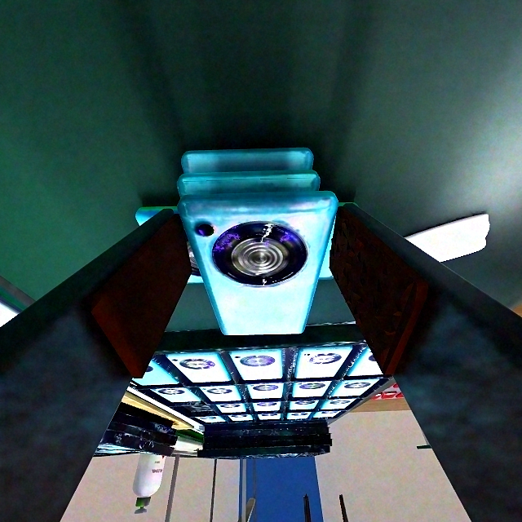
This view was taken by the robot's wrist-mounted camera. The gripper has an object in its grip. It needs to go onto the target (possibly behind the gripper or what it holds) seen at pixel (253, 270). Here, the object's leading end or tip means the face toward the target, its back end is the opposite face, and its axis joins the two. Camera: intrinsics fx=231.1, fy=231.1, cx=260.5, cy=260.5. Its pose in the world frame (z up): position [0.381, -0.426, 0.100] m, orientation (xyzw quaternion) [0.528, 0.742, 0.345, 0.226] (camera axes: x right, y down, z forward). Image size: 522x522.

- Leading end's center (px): (260,281)
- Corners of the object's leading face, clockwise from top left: (177,193), (337,188), (303,325), (222,327)
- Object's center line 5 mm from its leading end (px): (261,289)
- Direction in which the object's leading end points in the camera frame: [-0.01, -0.75, 0.66]
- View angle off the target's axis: 51°
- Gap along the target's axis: 7.5 mm
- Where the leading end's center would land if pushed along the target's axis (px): (260,269)

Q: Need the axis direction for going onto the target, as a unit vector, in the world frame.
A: [0.00, 0.00, -1.00]

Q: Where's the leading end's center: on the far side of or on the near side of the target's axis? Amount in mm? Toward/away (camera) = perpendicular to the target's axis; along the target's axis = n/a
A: Near side, 0.1 mm

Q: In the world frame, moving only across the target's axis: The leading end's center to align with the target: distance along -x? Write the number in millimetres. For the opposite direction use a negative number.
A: -1.3

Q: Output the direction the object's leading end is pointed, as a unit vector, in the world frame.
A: [-0.01, 0.01, -1.00]

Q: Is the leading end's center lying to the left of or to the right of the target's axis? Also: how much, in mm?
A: Right, 3.6 mm
